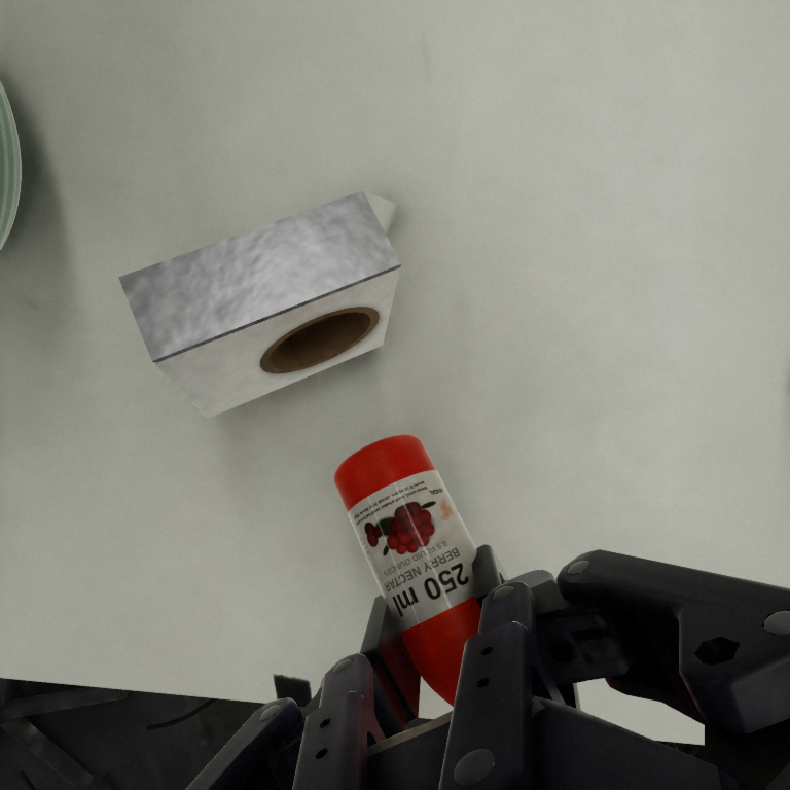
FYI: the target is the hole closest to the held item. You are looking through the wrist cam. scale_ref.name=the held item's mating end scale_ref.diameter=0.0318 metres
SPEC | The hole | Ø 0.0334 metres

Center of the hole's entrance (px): (321, 342)
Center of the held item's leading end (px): (374, 453)
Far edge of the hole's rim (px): (328, 357)
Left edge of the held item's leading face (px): (333, 473)
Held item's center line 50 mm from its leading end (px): (442, 598)
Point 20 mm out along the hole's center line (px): (348, 400)
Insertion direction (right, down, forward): [-0.43, -0.88, 0.20]
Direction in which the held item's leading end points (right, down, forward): [-0.42, -0.84, 0.34]
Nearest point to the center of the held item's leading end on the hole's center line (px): (369, 445)
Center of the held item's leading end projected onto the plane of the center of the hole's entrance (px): (331, 362)
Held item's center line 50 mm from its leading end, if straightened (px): (442, 597)

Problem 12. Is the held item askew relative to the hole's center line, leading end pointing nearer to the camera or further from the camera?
Further

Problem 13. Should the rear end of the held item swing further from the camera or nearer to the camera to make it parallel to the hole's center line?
Further

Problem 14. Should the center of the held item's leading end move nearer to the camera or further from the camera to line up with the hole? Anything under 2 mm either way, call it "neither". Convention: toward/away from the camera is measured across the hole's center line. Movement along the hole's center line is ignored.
Nearer

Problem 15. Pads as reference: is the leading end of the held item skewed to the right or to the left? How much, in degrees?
Left, 2°

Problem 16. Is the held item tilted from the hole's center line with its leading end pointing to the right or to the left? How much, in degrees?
0°
